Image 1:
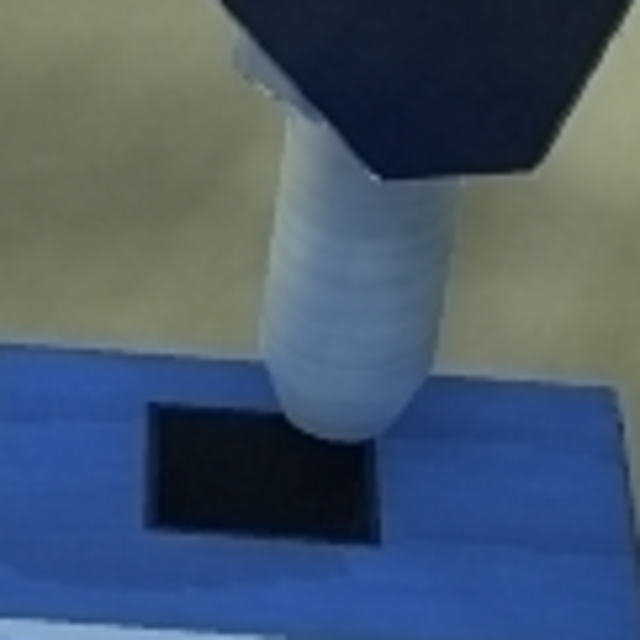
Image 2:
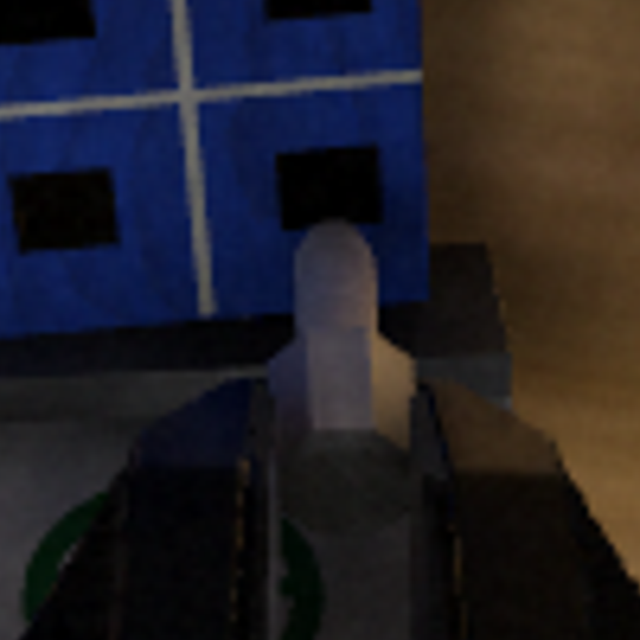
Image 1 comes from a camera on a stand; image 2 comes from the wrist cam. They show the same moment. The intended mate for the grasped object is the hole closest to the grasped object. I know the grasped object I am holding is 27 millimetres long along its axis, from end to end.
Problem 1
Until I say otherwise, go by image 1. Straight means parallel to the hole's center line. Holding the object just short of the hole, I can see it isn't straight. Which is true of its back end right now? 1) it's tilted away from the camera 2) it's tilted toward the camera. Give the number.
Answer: 2
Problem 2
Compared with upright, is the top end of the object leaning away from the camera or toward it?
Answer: toward
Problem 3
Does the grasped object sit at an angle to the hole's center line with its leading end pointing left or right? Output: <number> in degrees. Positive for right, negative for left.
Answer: -1
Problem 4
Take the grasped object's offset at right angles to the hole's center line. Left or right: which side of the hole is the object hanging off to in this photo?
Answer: right
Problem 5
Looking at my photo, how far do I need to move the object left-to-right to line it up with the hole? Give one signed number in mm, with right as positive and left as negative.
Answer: -2.5 mm
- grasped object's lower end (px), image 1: [337, 411]
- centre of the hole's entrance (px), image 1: [261, 473]
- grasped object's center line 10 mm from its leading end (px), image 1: [370, 187]
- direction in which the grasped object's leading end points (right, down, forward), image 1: [-0.08, 0.81, 0.59]
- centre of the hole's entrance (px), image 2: [329, 187]
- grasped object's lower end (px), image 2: [332, 235]
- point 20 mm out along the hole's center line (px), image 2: [357, 364]
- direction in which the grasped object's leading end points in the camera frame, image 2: [0.05, -0.53, 0.85]
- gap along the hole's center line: 3.0 mm
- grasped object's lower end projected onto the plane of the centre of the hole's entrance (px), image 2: [328, 210]
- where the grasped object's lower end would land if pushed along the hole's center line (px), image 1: [329, 481]
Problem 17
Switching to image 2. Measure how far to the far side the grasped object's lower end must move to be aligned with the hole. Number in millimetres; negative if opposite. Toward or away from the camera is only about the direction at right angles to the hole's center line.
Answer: -2.5
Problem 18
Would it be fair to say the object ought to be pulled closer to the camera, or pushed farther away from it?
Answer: pulled
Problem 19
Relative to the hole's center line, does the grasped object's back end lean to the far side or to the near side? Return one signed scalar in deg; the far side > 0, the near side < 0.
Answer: 0
